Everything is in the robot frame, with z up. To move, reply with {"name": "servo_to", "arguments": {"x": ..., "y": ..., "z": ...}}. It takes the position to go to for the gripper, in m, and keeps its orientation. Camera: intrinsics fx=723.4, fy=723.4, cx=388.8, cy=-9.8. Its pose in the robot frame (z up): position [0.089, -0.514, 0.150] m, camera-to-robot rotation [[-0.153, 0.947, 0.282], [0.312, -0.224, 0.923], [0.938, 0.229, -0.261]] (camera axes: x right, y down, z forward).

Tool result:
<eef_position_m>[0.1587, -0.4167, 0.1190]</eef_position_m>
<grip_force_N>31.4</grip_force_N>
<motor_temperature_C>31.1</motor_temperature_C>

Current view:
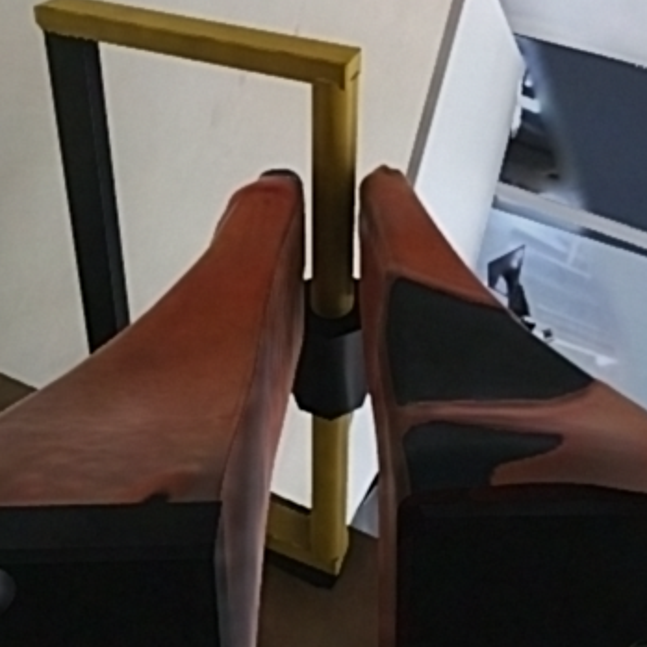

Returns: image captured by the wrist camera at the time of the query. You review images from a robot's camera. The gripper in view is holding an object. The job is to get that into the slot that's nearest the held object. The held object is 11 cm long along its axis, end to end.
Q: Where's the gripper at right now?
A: [0.1587, -0.4167, 0.1190]
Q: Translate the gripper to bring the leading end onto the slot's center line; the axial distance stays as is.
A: {"name": "servo_to", "arguments": {"x": 0.1584, "y": -0.4154, "z": 0.1173}}
